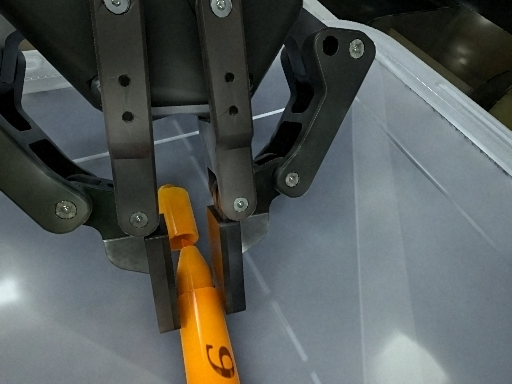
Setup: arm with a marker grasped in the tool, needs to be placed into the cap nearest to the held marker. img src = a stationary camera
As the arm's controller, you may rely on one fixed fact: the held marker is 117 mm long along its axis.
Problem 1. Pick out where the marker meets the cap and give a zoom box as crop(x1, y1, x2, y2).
crop(110, 200, 220, 310)
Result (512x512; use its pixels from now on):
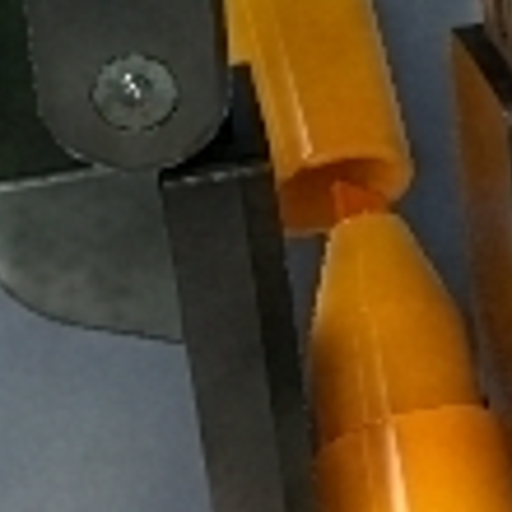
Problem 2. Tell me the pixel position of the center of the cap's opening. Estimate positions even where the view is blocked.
(333, 194)
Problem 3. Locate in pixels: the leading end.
(351, 183)
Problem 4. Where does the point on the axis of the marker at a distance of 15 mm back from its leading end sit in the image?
(378, 327)
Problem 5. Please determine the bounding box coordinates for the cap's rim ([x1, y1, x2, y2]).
[261, 156, 401, 230]
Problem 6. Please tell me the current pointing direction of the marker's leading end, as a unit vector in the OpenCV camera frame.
[-0.29, -0.78, 0.55]
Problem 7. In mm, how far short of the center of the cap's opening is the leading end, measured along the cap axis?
1 mm
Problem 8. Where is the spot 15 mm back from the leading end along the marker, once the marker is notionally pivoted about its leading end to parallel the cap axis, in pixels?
(392, 326)
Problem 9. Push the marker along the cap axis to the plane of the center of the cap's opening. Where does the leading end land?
(349, 176)
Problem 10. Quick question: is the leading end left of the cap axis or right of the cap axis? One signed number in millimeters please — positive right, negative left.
2
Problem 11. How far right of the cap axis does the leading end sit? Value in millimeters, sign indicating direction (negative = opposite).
2
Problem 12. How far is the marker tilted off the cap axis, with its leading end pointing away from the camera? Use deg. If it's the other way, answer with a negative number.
2
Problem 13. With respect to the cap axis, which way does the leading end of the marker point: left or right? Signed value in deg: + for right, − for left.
5
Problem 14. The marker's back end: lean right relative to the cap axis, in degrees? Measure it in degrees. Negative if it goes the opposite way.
-5
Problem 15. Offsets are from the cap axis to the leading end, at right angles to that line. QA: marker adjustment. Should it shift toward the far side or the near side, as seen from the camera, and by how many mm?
Far side, 3 mm
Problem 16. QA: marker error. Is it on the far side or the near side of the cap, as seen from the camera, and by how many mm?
Near side, 3 mm
